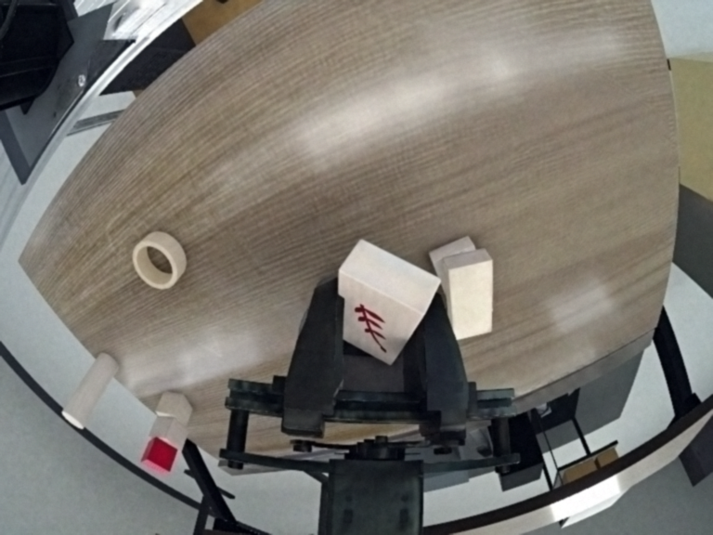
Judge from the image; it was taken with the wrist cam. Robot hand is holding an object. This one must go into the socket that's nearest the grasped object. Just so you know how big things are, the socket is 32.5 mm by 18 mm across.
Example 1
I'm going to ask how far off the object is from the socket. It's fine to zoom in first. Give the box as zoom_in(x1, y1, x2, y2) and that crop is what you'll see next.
zoom_in(290, 280, 420, 410)
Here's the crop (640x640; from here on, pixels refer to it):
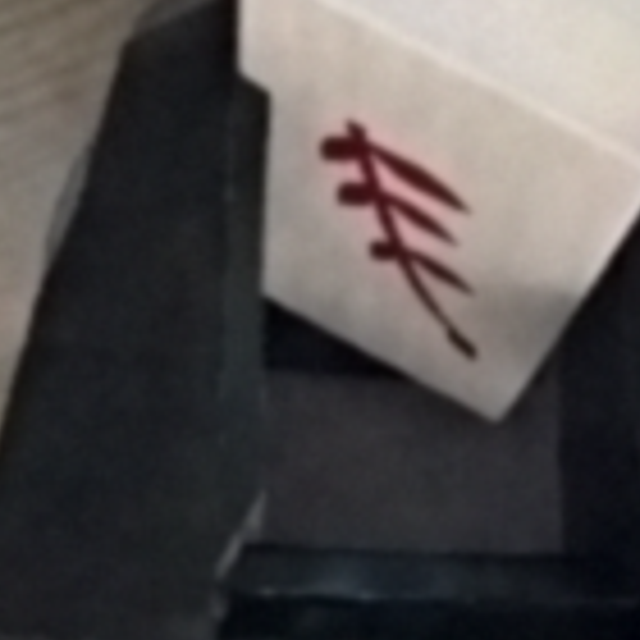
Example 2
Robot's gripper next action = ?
Turn the object 27° counterclockwise, as seen from its rear end. Shift the object 2.0 mm left. Then slide it straight in.
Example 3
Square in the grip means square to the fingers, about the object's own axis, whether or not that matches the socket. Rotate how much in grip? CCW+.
+27°
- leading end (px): (400, 291)
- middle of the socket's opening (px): (379, 288)
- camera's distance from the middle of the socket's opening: 15.2 cm
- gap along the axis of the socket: 1.7 mm
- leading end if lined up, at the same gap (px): (381, 282)
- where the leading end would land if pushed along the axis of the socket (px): (398, 297)
